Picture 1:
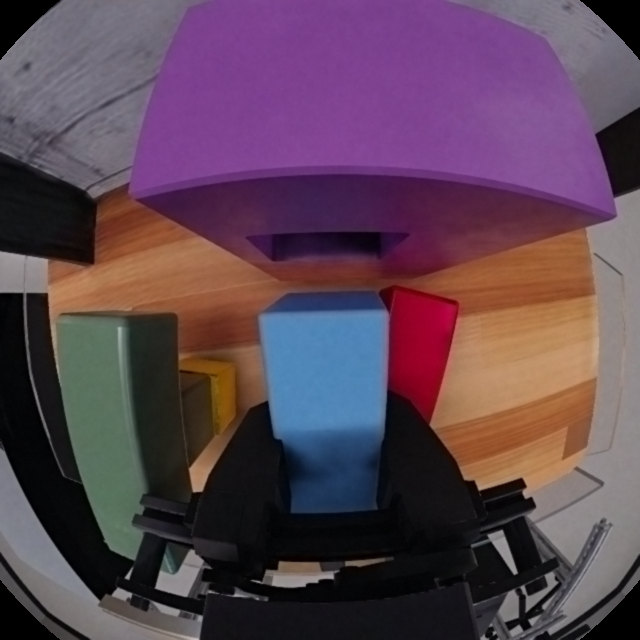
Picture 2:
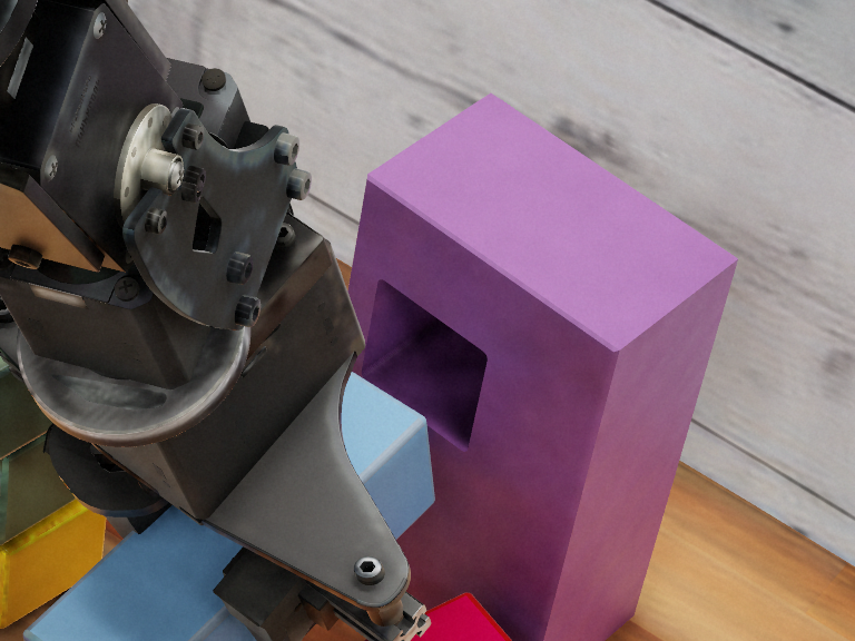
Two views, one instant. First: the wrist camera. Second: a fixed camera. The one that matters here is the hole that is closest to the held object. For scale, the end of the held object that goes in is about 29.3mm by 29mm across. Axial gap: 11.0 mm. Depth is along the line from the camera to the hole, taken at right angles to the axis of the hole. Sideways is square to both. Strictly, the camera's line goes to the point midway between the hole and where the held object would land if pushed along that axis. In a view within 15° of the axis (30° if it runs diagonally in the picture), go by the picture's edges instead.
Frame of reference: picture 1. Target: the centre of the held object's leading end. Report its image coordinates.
(326,299)

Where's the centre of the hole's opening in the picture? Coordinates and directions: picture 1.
(327,249)

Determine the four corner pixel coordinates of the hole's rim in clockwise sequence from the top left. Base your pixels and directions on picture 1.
(242,236), (412,233), (380,259), (272,261)

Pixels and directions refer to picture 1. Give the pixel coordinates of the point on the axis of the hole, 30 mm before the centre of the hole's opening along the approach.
(329,381)

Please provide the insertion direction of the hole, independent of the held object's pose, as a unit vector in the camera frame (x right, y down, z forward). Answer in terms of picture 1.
[-0.02, -1.00, -0.05]

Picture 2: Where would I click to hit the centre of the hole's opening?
(422,366)

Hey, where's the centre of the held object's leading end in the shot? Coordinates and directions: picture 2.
(380,426)

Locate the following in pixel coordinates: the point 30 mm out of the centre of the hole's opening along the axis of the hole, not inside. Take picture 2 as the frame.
(326,436)

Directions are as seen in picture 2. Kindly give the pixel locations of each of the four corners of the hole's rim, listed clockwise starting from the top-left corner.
(378,276), (488,355), (466,454), (360,376)

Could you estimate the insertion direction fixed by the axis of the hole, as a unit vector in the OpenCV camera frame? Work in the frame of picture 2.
[0.65, -0.47, 0.60]

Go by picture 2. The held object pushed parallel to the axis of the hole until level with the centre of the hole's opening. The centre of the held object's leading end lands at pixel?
(414,400)

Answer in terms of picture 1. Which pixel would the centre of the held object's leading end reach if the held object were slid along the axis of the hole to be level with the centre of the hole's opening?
(325,257)

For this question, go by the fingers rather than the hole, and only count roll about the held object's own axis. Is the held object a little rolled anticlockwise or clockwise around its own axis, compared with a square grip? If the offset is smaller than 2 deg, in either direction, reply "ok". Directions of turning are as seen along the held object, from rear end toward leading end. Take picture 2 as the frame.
anticlockwise

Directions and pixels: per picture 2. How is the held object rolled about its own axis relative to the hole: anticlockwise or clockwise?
anticlockwise

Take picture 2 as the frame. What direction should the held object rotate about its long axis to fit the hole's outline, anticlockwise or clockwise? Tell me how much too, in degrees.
5.8 deg clockwise

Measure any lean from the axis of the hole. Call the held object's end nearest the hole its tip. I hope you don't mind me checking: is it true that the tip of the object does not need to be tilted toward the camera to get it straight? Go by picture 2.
Yes

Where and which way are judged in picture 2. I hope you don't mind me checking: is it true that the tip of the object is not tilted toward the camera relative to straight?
No

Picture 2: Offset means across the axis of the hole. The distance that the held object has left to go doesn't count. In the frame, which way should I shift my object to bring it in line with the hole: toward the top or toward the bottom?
top

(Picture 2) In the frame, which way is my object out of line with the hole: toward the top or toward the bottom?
bottom

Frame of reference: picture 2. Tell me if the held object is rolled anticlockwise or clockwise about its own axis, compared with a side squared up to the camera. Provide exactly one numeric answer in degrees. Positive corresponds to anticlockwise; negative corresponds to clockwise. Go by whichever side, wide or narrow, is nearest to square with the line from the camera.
+30.1

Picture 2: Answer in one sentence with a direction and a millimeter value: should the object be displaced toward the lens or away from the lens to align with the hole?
It should be displaced 10 mm toward the lens.

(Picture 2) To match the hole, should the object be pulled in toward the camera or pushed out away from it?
Pulled in
